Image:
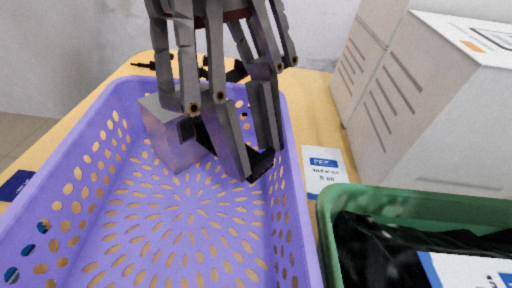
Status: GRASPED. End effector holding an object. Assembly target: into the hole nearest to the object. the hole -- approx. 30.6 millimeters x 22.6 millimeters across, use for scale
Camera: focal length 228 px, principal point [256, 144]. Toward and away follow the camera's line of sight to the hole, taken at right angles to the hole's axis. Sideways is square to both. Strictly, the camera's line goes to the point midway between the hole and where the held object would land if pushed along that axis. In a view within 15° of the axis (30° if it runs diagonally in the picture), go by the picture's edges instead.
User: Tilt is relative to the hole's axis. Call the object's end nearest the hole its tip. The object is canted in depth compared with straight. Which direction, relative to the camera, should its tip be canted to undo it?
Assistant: Toward the camera
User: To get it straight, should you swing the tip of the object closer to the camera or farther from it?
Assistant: closer
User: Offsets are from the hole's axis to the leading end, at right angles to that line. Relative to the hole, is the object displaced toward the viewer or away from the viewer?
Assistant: Away from the viewer
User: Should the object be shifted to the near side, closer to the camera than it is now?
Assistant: Yes
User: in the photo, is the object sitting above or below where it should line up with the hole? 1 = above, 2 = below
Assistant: 1
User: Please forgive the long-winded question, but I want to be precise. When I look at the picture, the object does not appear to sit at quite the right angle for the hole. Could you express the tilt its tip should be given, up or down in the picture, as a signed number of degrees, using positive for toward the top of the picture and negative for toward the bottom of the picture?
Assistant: +2°
